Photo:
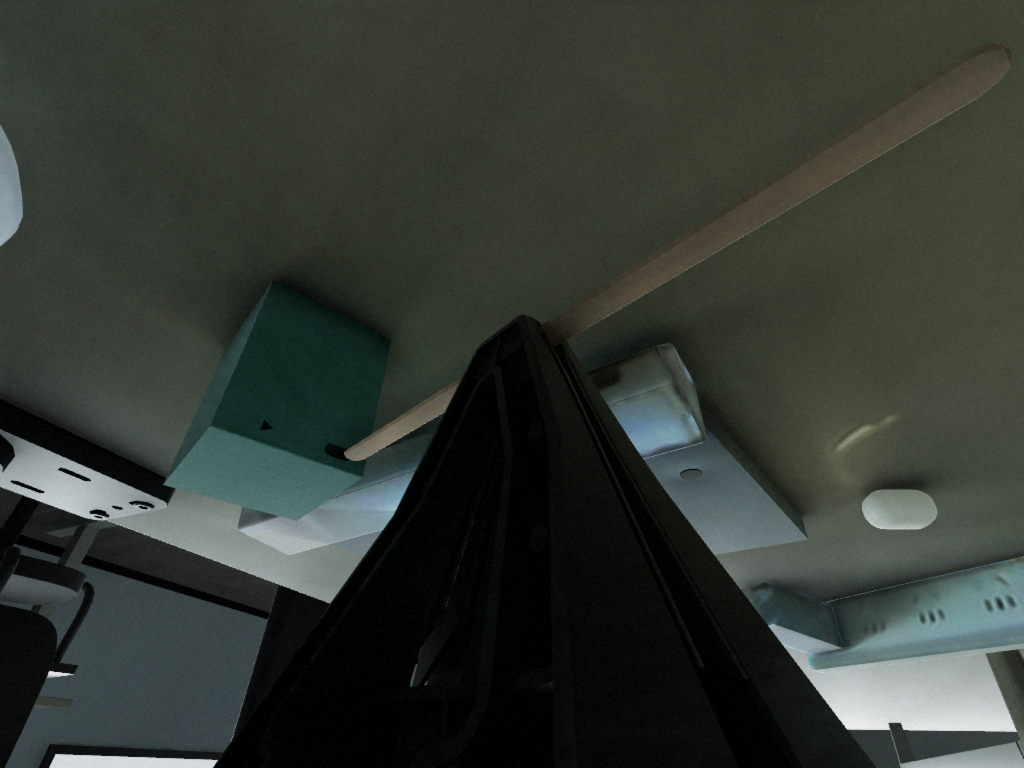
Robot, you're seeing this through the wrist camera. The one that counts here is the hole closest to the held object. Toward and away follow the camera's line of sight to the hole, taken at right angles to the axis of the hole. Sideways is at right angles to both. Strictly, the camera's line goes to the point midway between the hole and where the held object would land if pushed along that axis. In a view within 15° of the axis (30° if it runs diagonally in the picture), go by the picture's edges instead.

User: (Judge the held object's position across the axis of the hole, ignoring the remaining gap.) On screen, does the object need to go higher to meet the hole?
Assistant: Yes
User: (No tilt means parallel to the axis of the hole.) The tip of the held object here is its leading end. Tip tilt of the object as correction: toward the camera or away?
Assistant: As correction, the tip should be tilted 4° toward the camera.
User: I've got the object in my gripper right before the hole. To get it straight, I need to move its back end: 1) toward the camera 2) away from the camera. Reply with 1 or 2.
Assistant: 2
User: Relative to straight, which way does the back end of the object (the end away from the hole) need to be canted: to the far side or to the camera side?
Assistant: Far side
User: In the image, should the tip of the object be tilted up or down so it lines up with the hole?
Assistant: down
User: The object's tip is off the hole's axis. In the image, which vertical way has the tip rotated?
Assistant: Up
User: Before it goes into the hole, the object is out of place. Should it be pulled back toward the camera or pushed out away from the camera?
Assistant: Pushed out
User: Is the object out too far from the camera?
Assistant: No
